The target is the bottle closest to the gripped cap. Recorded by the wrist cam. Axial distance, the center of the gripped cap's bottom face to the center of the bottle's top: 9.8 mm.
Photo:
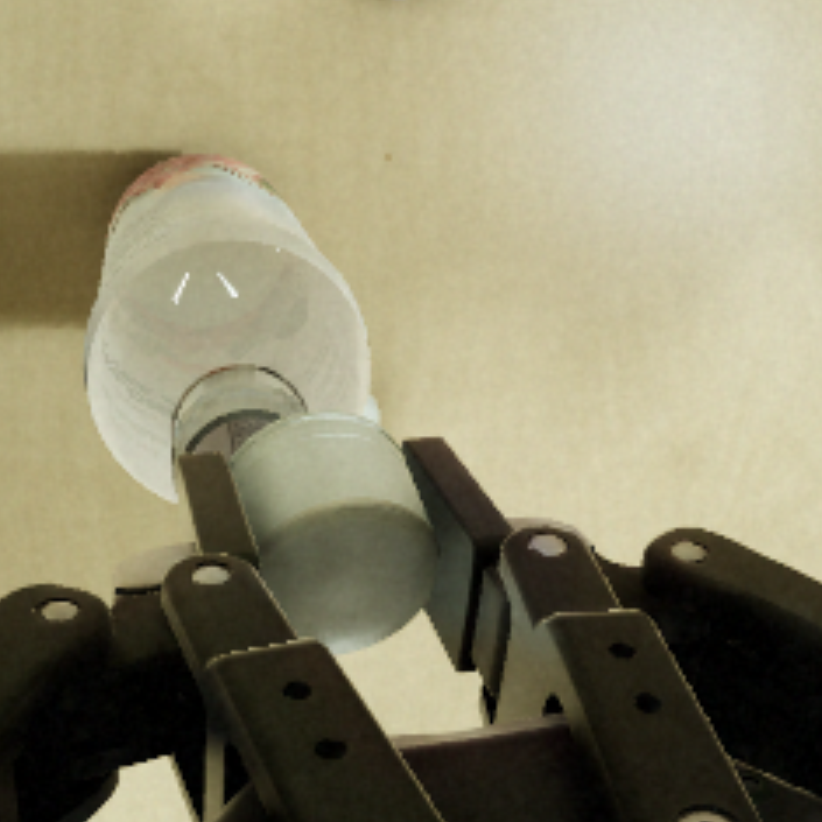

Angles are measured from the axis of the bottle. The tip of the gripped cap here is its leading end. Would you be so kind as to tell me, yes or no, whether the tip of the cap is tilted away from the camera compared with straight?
No

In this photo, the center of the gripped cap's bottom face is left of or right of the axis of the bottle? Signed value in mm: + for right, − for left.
9.6

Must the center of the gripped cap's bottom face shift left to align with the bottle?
Yes
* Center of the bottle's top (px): [249, 476]
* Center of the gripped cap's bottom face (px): [312, 491]
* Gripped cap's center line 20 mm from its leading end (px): [337, 572]
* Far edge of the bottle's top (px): [266, 538]
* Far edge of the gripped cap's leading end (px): [327, 561]
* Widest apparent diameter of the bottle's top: 146 px
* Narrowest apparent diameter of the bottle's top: 131 px
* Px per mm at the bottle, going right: 5.8
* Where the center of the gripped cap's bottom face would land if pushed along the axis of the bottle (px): [304, 467]
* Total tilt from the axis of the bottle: 13 degrees
